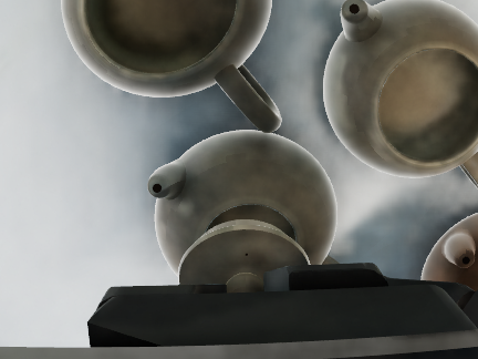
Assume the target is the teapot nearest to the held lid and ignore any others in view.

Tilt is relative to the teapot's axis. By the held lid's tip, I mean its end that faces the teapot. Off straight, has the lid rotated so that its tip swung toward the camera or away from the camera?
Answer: Toward the camera

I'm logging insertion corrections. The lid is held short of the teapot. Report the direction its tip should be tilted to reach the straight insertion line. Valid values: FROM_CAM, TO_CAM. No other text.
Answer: FROM_CAM

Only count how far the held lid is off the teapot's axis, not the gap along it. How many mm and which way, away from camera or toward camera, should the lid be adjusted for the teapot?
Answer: 16 mm away from the camera.

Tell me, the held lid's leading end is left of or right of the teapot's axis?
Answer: Left

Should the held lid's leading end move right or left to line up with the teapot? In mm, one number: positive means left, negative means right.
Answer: -3
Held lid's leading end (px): [243, 259]
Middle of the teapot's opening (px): [249, 248]
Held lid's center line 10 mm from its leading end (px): [244, 279]
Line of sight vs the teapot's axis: 31 degrees
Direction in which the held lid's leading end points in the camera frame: [-0.09, -0.63, 0.77]
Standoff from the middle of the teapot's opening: 34 mm
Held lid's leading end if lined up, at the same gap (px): [254, 296]
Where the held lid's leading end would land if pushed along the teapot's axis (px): [240, 214]
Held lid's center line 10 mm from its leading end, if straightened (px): [245, 275]
